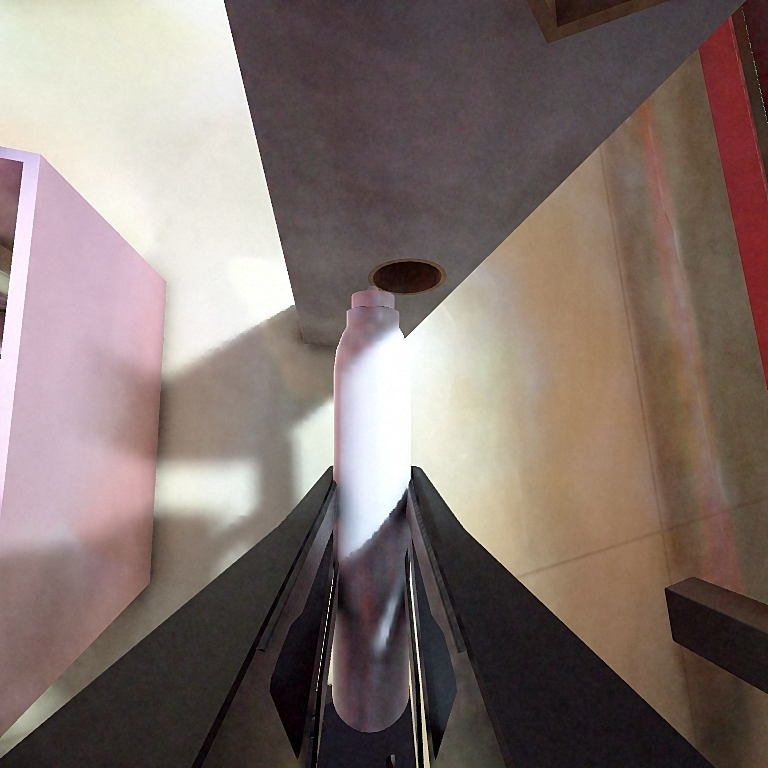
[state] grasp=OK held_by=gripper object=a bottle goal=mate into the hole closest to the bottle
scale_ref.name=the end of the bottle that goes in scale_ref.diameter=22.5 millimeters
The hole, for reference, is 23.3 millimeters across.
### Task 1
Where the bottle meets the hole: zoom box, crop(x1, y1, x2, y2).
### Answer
crop(160, 170, 610, 620)
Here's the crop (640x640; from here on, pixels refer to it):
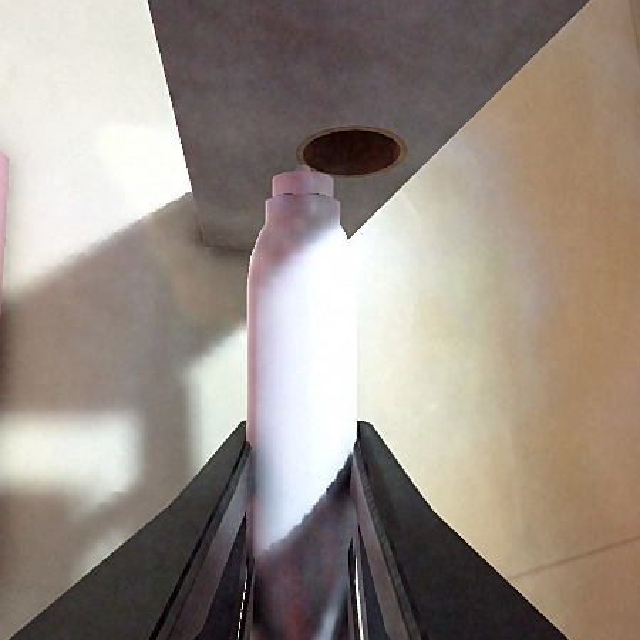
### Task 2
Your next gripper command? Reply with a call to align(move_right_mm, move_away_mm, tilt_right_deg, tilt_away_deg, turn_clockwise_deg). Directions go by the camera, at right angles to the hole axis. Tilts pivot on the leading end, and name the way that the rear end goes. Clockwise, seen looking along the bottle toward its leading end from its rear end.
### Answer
align(10.7, 12.1, 1, -7, 0)
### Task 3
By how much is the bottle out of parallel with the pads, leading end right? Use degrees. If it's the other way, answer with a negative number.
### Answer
0
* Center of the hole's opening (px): (351, 155)
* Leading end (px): (303, 165)
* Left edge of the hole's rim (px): (302, 155)
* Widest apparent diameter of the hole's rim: 97 px
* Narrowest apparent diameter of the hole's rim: 45 px
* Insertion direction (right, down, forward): [0.00, -0.99, 0.12]
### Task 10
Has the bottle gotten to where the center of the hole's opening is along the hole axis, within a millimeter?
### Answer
No
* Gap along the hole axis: 7.9 mm
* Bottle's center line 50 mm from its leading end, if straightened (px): (302, 408)
